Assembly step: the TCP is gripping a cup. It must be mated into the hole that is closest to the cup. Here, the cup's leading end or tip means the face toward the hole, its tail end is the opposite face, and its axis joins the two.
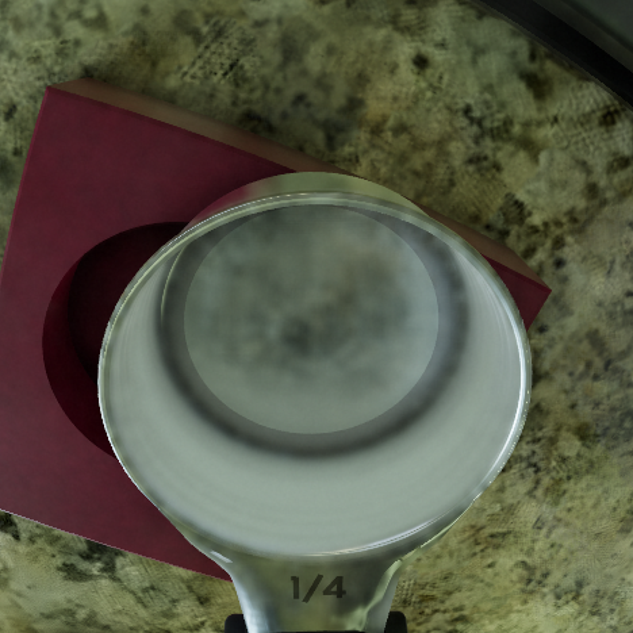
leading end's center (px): (311, 327)
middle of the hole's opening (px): (181, 364)
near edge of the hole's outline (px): (192, 222)
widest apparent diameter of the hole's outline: 289 px
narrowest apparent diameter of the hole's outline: 253 px
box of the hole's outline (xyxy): [42, 222, 327, 478]
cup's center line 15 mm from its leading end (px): (314, 372)
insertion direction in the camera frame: [0.00, -0.56, 0.83]
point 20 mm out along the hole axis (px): (166, 420)
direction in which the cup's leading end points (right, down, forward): [0.01, -0.58, 0.82]
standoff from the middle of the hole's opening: 11.6 mm
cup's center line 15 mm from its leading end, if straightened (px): (316, 370)
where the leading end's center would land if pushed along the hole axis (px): (309, 300)
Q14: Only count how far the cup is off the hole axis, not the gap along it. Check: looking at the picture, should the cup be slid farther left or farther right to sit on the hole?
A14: Farther left
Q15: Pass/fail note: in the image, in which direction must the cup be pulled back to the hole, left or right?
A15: Left
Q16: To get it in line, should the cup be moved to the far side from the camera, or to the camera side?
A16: To the far side from the camera, 16.3 mm.
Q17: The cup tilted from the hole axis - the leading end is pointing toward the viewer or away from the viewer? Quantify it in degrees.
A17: 1.3° toward
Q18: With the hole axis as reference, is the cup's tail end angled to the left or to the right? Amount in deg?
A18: 0.7° left
